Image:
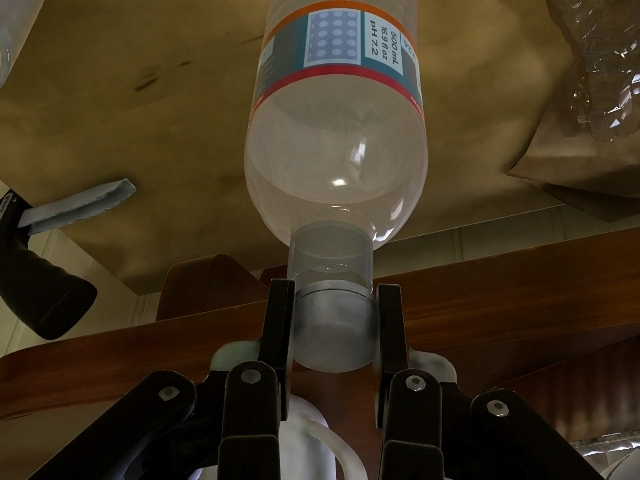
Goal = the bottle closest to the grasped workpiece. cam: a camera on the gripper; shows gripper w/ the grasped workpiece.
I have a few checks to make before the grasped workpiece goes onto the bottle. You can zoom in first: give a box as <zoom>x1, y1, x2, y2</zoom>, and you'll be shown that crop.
<zoom>230, 210, 420, 400</zoom>
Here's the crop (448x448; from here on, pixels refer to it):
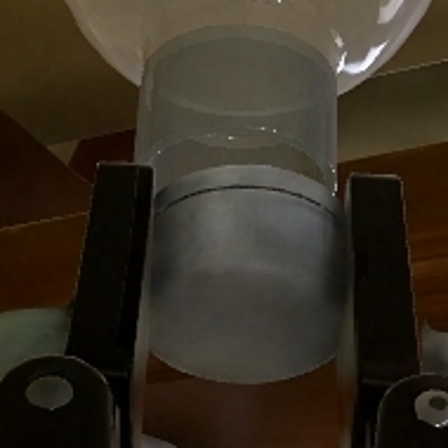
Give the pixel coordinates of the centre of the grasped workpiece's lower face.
(245, 228)
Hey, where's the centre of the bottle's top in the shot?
(234, 185)
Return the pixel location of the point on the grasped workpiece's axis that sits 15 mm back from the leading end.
(244, 328)
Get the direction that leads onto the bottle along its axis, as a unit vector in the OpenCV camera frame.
[0.05, -0.80, 0.60]
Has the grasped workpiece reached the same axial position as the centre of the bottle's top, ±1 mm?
No
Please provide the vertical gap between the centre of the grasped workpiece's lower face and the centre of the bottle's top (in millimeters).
4.7 mm
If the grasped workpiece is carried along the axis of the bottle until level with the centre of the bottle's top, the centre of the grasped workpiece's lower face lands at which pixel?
(247, 197)
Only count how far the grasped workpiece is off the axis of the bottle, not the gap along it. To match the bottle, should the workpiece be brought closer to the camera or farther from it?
Closer
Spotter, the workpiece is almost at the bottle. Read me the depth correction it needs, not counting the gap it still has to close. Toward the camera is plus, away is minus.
+2.6 mm
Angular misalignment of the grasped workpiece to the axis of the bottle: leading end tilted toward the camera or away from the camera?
Away
